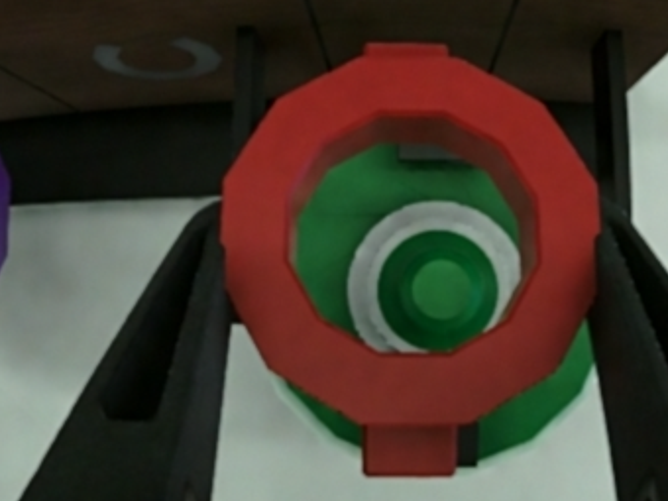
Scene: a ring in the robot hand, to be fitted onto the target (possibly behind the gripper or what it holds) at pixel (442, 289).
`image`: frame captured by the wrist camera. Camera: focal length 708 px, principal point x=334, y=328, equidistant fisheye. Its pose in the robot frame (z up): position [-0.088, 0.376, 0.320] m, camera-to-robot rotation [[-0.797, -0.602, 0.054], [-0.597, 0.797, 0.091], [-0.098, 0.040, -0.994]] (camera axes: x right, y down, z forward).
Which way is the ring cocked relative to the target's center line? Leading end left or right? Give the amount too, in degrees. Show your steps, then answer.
Leading end at x=408, y=248
10 mm back along its center line: x=412, y=233
If it were straight, that would be at x=409, y=244
The difference has a component of 3.3 px right
At about 6.1 px/mm, that's 3.3 / 6.1 = 0.5 mm
Its tail end leans asin(0.5 / 10) = 3° that way, so its leading end points left
Answer: 3° left

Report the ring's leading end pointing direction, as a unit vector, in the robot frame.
[-0.06, 0.17, -0.98]

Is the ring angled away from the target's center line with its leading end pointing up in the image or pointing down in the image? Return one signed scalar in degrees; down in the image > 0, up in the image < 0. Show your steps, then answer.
Leading end at x=408, y=248
10 mm back along its center line: x=412, y=233
If it were straight, that would be at x=409, y=244
The difference has a component of 10.6 px up in the image
At about 6.07 px/mm, that's 10.6 / 6.07 = 1.7 mm
Its tail end leans asin(1.7 / 10) = 10° that way, so its leading end points down in the image
Answer: 10

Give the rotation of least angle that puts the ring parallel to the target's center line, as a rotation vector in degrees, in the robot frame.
[-10, -4, 0]

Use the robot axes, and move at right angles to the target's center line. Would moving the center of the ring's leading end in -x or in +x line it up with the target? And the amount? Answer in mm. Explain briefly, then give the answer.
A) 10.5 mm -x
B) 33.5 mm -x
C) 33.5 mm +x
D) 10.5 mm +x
Move right ≈ 8.2 mm, along [-0.80, -0.60, 0.00]
Move down in the image ≈ 6.6 mm, along [-0.60, 0.80, 0.00]
x: 8.2 × -0.8 + 6.6 × -0.6 = -10.5 mm
Answer: A

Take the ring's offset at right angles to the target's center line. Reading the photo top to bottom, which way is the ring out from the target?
Toward the top

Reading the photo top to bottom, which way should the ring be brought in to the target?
Toward the bottom
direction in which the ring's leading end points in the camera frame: [0.04, 0.13, 0.99]

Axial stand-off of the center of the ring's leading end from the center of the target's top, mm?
Hard to tell from nearly end-on: roughly 29 to 47 mm. A side view would help.
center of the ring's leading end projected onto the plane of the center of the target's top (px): x=407, y=261
